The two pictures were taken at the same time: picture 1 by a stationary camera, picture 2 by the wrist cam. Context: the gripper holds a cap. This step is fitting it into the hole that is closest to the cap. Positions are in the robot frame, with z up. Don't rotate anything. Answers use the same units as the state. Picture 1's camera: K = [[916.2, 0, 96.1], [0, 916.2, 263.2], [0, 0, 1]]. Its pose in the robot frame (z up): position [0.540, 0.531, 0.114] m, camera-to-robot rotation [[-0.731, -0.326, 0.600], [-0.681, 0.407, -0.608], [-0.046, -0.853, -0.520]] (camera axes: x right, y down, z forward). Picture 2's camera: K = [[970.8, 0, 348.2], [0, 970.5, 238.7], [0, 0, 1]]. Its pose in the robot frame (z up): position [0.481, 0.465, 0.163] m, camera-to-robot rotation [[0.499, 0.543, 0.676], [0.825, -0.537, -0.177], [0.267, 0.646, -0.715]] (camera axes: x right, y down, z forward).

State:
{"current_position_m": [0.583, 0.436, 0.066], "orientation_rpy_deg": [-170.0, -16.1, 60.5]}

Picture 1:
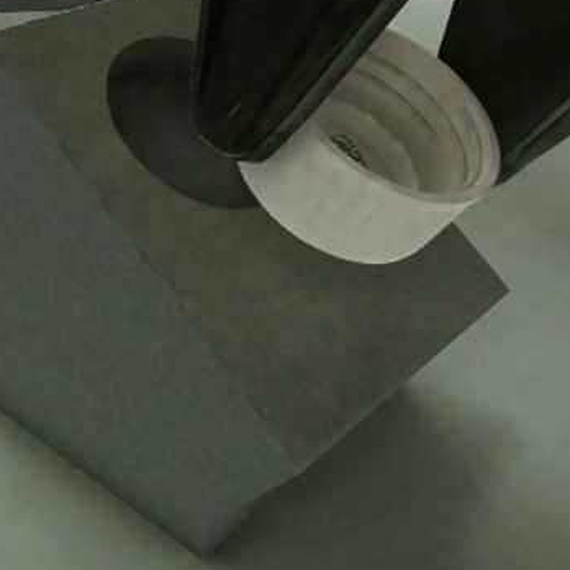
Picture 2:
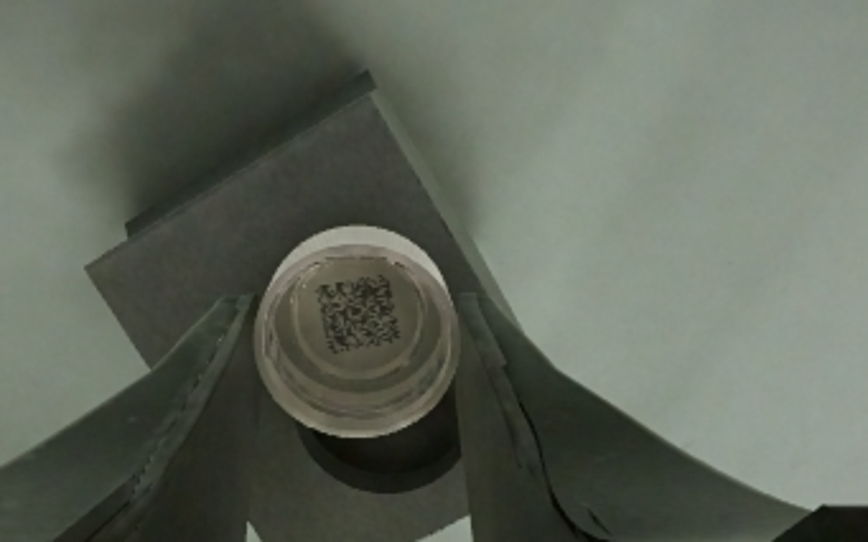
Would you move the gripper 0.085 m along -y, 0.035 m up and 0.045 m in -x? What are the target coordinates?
[0.538, 0.351, 0.101]
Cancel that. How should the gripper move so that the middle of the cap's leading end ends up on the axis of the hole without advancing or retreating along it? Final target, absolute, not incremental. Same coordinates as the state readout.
[0.600, 0.426, 0.079]
